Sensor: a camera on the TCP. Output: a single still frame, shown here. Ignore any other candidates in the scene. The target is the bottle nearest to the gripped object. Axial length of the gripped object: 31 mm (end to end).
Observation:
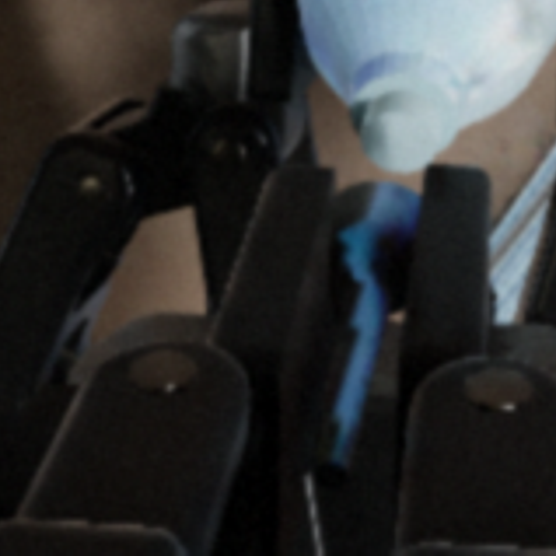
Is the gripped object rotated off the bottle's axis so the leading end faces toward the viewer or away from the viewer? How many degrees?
away, 8°

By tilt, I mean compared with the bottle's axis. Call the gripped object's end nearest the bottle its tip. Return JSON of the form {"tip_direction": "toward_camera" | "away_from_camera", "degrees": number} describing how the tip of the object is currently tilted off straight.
{"tip_direction": "away_from_camera", "degrees": 8}

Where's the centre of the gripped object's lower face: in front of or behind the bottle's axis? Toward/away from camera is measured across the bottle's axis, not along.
in front

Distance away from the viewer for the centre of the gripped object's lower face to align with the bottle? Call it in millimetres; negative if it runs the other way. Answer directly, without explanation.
4.4

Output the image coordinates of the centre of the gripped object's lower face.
[379, 234]

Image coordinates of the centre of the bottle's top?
[398, 142]

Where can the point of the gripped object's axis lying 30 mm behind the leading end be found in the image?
[331, 458]

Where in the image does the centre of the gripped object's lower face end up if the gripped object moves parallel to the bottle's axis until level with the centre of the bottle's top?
[406, 114]
